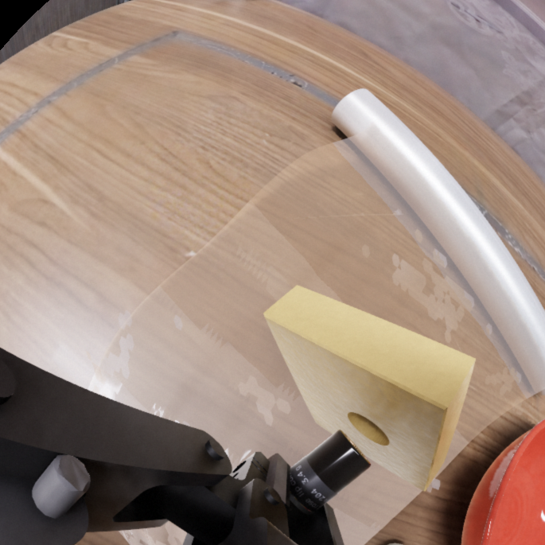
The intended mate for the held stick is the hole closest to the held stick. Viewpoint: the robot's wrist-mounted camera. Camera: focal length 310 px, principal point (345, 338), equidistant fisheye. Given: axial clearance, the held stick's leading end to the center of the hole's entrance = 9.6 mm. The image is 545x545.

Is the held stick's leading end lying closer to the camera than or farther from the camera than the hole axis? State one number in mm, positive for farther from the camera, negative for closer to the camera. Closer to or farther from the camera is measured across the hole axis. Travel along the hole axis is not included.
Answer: -5.2

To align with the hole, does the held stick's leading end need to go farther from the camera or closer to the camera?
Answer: Farther

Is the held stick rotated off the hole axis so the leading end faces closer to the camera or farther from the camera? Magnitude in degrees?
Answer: 16° closer

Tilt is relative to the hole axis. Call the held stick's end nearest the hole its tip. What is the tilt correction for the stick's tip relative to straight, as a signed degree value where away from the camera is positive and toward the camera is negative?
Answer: +16°

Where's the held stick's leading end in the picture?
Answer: (356, 446)

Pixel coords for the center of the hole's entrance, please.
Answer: (368, 429)

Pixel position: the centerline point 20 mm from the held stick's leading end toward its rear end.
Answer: (314, 480)

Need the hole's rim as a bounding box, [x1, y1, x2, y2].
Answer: [347, 412, 389, 445]

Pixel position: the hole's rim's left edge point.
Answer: (347, 413)

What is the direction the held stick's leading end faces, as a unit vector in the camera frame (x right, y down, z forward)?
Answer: [0.76, -0.63, 0.17]

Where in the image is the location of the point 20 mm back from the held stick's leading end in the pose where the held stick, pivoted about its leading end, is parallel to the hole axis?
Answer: (321, 488)

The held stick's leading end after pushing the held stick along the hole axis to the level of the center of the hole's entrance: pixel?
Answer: (371, 427)
